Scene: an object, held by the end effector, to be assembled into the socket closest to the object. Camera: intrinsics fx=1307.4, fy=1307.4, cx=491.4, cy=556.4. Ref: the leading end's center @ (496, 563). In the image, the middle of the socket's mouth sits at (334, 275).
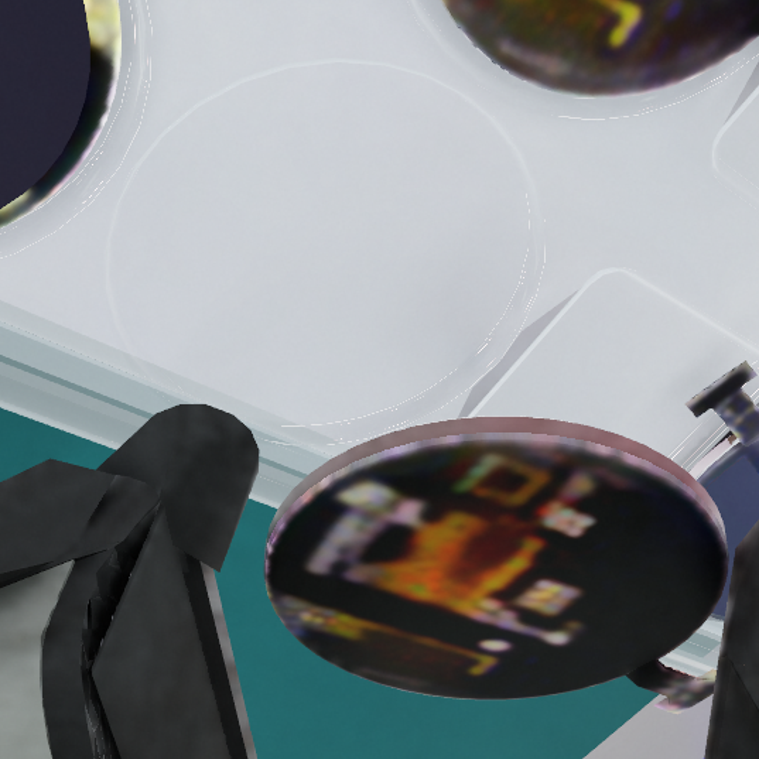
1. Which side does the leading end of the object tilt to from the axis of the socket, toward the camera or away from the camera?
toward

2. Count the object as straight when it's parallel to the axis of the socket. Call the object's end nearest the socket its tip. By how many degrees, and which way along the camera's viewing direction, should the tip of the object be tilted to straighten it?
4° away from the camera

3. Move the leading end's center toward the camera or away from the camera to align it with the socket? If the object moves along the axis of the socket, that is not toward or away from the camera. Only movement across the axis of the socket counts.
toward

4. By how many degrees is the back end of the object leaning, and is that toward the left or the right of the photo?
16°, toward the left.

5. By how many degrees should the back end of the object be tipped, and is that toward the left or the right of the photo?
16°, toward the right.

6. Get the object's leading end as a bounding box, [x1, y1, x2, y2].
[265, 411, 726, 677]

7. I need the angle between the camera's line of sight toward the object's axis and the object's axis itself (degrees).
55°

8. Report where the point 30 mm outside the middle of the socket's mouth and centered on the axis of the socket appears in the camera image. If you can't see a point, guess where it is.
(394, 452)

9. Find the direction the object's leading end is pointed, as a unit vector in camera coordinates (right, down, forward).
[-0.02, -0.82, 0.58]

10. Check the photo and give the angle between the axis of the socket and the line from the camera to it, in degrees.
36°

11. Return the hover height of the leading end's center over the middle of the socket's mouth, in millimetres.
36.9 mm

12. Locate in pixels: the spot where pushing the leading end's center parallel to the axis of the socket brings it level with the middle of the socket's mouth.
(410, 342)

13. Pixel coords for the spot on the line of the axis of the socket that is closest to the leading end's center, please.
(410, 501)
